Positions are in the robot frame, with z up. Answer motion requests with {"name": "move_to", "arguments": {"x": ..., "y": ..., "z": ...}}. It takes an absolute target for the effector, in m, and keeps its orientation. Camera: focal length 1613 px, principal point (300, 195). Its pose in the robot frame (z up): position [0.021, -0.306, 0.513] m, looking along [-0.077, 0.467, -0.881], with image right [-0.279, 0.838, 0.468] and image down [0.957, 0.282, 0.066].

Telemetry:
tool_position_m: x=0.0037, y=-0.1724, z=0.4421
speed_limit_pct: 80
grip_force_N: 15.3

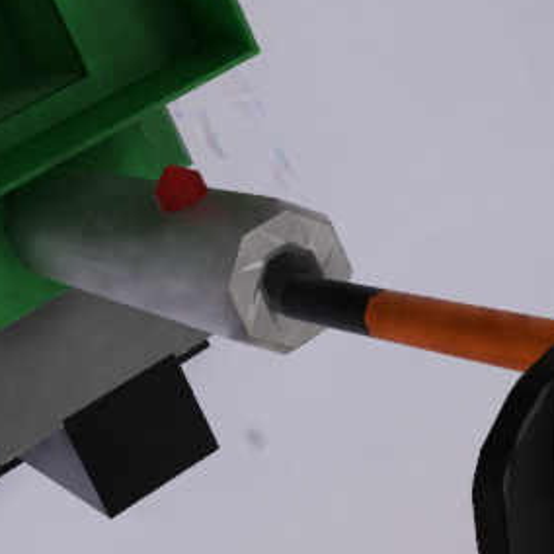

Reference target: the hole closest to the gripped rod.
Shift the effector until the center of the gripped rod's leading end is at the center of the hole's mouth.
{"name": "move_to", "arguments": {"x": 0.0011, "y": -0.1698, "z": 0.4363}}

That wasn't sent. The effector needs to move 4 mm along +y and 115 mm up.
{"name": "move_to", "arguments": {"x": 0.0037, "y": -0.1684, "z": 0.5571}}

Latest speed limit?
80%
